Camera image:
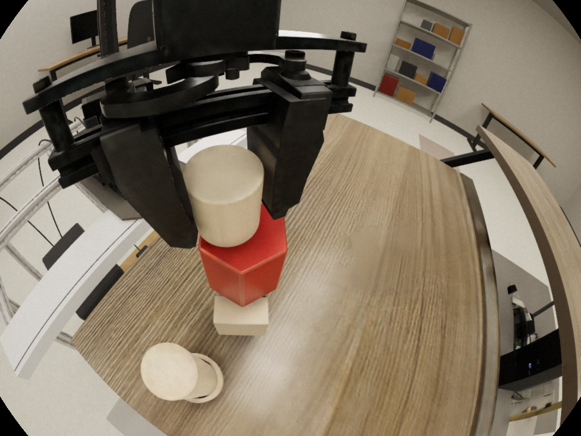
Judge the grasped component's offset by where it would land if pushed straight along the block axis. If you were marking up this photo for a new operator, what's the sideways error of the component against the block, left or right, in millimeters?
Left, 6.7 mm

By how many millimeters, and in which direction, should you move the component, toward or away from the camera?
3.7 mm toward the camera

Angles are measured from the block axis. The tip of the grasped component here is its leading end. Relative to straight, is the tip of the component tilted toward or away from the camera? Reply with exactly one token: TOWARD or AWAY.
AWAY
